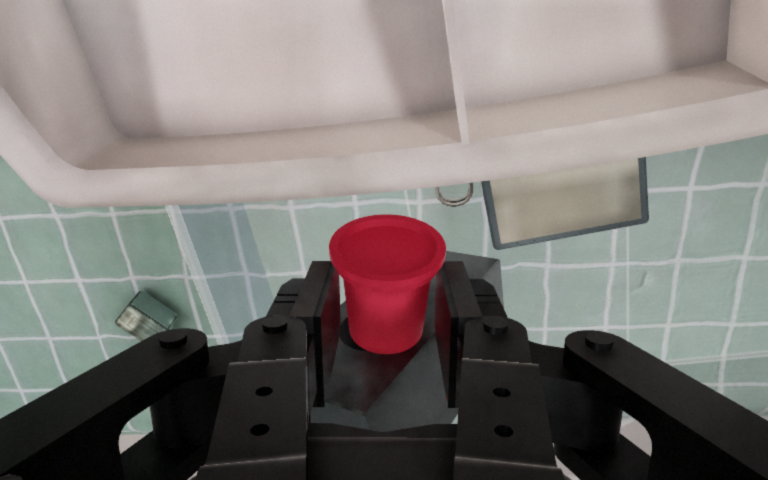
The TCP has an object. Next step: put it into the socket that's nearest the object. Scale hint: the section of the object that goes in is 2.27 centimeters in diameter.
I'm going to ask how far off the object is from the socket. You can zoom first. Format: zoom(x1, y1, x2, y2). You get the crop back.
zoom(290, 210, 560, 480)
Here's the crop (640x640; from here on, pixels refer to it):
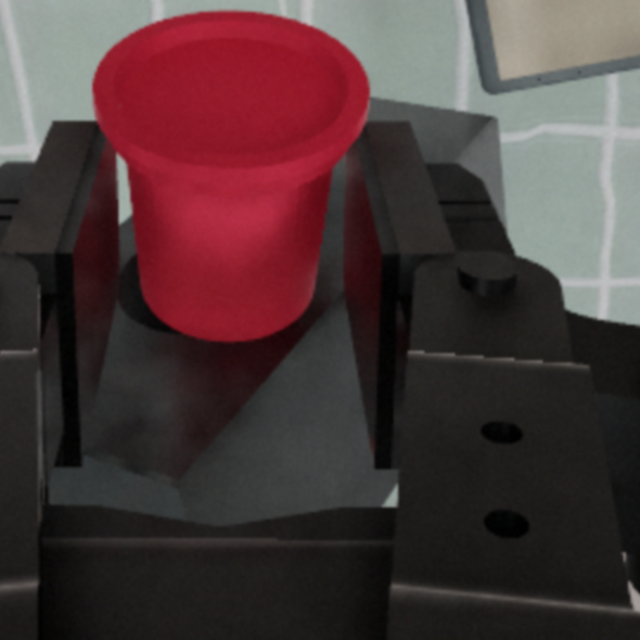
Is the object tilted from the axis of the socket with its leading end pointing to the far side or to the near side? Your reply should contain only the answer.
Far side
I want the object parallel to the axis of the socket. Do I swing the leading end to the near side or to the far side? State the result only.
Near side
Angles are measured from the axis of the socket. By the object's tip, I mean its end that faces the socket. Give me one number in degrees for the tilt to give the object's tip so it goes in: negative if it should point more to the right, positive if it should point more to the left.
-8.7°
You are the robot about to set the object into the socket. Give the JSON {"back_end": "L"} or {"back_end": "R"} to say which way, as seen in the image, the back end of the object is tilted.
{"back_end": "R"}
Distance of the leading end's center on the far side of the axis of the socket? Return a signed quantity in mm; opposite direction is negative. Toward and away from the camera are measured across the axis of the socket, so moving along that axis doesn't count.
-7.2
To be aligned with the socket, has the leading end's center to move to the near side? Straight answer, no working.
No
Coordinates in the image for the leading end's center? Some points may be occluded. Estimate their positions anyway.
(227, 291)
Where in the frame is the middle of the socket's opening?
(210, 274)
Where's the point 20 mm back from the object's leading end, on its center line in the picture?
(229, 159)
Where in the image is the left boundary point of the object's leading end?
(145, 298)
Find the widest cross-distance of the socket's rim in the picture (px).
192
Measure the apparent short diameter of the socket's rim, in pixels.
109
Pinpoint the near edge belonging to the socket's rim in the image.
(221, 331)
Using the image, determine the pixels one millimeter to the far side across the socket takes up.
4.5
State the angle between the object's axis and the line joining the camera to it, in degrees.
46.8
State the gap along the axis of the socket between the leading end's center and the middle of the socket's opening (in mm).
2.0
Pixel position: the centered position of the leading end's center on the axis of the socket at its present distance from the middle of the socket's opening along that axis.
(207, 261)
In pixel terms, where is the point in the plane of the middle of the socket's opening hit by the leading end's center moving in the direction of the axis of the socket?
(230, 304)
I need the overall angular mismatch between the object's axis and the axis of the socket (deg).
12.4
